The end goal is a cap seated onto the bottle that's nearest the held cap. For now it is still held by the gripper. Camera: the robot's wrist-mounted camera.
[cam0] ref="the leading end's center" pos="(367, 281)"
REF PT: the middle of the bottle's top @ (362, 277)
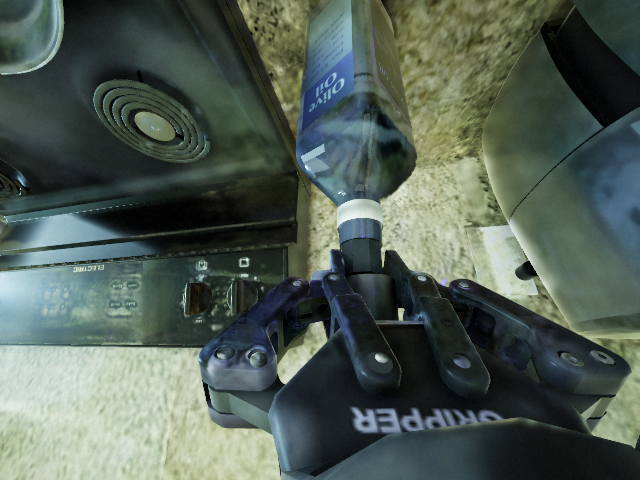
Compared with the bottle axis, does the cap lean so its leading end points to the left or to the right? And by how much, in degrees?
0 degrees
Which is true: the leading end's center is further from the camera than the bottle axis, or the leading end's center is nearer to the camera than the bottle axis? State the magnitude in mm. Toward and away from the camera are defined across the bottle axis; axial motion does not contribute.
Can't tell exactly from this view: somewhere between 9 mm nearer and 1 mm further. A closer look or another angle would help.
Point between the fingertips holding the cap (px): (362, 261)
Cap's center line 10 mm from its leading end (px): (368, 297)
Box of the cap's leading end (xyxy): [341, 273, 395, 287]
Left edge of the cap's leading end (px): (341, 281)
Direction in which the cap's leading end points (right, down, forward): [0.02, -0.91, 0.42]
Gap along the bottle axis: 4 mm
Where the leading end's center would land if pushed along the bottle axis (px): (367, 275)
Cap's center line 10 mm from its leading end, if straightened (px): (368, 297)
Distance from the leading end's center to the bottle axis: 5 mm
